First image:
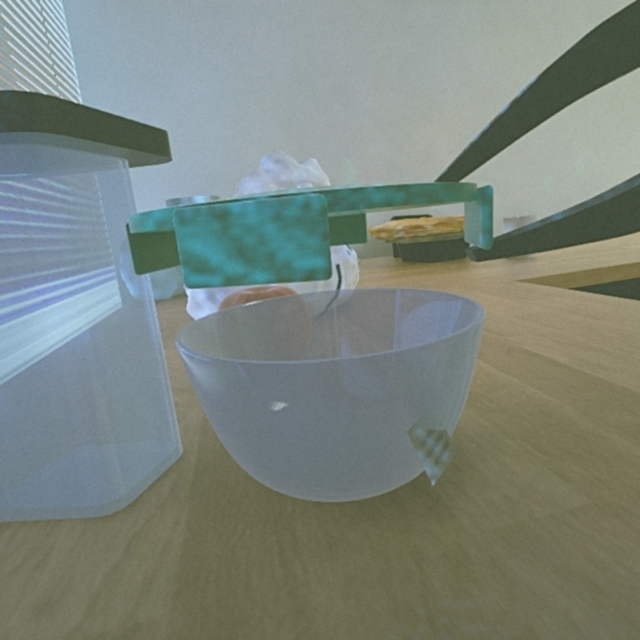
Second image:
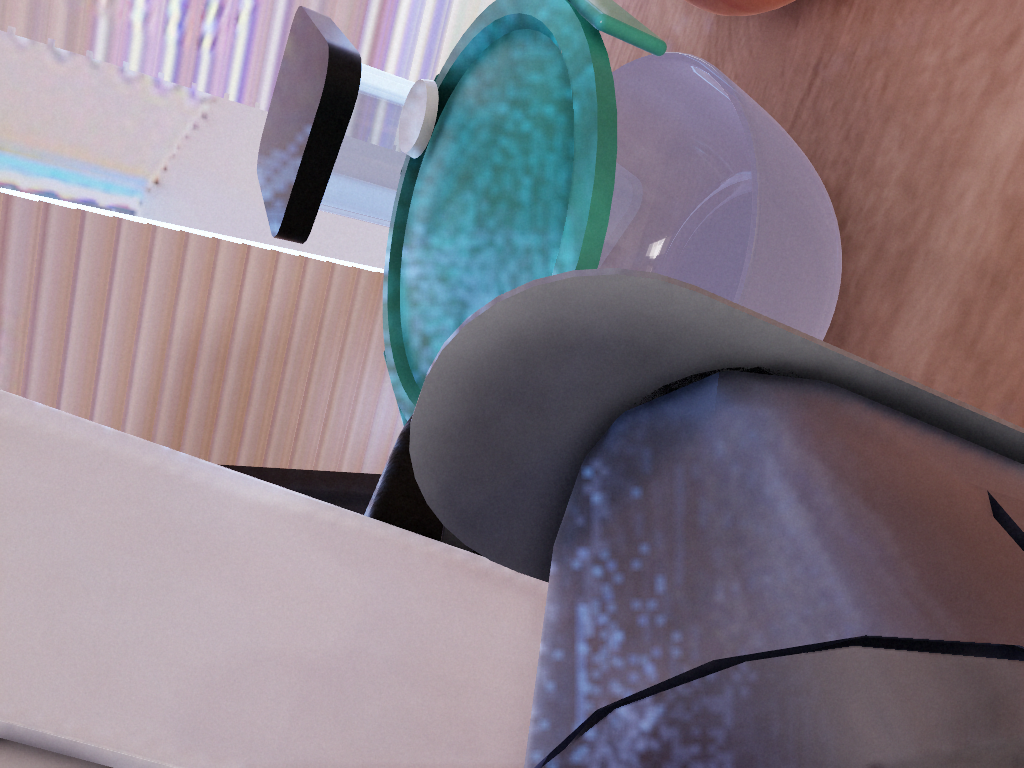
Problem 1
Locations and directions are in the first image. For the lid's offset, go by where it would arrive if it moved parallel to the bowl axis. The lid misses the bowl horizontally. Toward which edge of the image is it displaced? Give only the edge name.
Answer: left

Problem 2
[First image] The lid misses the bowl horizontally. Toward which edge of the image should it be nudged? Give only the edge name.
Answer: right

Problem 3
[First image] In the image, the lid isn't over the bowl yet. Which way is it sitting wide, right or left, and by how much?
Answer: Left, 6 mm

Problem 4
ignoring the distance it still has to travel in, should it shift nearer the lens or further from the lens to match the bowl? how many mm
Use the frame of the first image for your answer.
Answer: further from the lens, 2 mm

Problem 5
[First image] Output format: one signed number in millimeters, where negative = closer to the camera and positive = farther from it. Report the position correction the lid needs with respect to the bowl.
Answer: 2
